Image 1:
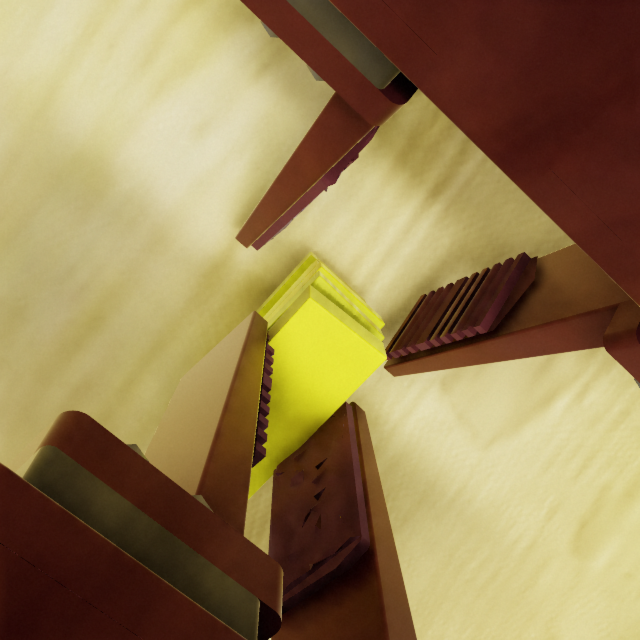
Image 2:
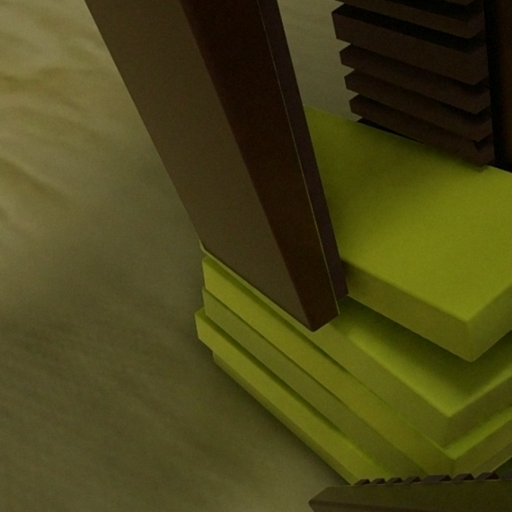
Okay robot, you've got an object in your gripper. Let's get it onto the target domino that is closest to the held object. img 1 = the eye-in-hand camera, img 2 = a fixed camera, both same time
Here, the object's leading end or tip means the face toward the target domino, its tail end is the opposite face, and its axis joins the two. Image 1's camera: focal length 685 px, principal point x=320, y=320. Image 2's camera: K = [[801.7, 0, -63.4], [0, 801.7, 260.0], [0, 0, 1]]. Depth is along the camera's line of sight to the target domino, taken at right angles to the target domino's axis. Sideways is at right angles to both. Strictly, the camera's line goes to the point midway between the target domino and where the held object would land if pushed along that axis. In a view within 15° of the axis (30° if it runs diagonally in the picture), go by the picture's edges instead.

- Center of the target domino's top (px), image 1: x=281, y=379
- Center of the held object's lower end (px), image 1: x=276, y=389
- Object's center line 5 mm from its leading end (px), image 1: x=276, y=401
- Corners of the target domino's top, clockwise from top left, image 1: x=319, y=274, x=386, y=338, x=245, y=477, x=177, y=419
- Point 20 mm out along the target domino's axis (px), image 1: x=279, y=412
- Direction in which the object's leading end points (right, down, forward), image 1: [-0.02, -0.39, 0.92]
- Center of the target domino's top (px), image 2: x=362, y=264
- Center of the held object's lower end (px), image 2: x=363, y=227
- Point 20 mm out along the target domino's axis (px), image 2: x=369, y=153
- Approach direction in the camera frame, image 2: [0.32, 0.67, 0.67]
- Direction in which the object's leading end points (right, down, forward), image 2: [0.46, 0.67, 0.58]
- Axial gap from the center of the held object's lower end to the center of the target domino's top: 6.3 mm
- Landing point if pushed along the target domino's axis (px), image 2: x=361, y=259
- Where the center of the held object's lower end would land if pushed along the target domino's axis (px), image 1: x=277, y=379
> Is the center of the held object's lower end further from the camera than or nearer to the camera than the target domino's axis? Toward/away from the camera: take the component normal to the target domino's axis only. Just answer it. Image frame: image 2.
Further
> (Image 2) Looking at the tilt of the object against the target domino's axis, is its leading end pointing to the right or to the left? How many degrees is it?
Right, 10°
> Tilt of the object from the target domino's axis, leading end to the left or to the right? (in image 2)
Right
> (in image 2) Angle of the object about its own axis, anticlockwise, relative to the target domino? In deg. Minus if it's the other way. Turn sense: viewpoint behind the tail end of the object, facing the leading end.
+4
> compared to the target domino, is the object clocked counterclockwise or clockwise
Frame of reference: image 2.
counterclockwise
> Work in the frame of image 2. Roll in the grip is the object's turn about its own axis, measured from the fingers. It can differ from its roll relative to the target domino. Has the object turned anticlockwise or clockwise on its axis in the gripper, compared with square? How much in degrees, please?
Anticlockwise, 6°
